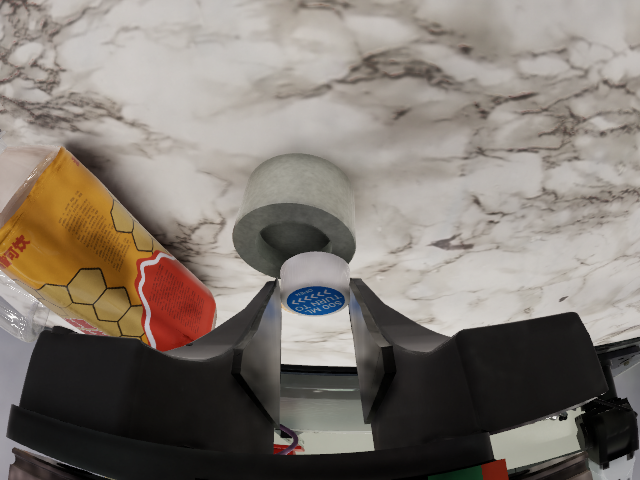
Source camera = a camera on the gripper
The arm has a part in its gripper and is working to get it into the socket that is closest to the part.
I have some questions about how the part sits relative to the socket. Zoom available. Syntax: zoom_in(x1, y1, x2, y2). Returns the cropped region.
zoom_in(220, 150, 400, 330)
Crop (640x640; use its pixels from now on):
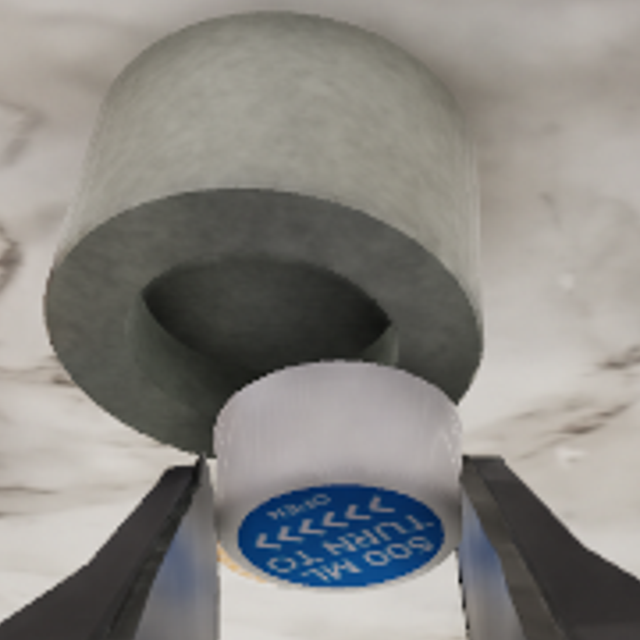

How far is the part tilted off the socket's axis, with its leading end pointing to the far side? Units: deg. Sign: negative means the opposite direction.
1
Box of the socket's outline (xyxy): [126, 253, 397, 426]
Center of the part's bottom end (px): (338,437)
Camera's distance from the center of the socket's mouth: 13.8 cm
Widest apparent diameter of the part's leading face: 248 px
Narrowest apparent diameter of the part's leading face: 143 px

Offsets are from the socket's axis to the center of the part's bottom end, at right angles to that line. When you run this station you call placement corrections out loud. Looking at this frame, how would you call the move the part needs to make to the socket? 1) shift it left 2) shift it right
1
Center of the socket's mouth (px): (260,347)

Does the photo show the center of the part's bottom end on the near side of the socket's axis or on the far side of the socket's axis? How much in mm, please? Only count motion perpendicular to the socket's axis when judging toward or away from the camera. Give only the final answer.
Far side, 13.6 mm

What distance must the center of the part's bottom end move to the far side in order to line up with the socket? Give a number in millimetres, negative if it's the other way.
-13.6
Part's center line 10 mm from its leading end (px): (339,504)

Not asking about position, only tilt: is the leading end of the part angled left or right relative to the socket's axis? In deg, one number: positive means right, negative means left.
-4

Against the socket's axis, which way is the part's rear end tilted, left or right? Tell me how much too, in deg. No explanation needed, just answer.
Right, 4°
